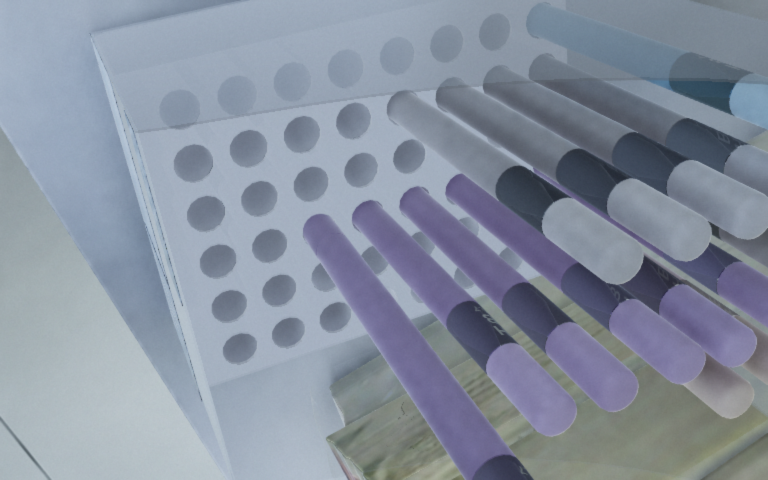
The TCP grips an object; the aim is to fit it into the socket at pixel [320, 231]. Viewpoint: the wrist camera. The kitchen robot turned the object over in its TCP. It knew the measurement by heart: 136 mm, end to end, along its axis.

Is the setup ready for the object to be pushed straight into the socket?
Not yet. Move the object 3.3 mm right and 5.5 mm down in the image. Then slide it straight in.

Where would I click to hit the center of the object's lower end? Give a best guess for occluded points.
(317, 227)

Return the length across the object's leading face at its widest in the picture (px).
34 px

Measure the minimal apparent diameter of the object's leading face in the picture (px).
29 px

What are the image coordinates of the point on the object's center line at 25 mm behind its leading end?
(349, 271)

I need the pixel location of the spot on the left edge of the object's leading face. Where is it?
(301, 230)

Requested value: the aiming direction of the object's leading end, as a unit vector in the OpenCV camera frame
[-0.35, -0.41, 0.84]

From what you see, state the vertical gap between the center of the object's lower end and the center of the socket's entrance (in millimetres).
8.7 mm

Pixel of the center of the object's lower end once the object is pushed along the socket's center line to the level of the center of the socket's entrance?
(307, 214)

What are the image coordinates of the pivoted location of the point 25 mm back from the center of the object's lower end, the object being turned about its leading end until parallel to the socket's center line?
(352, 270)
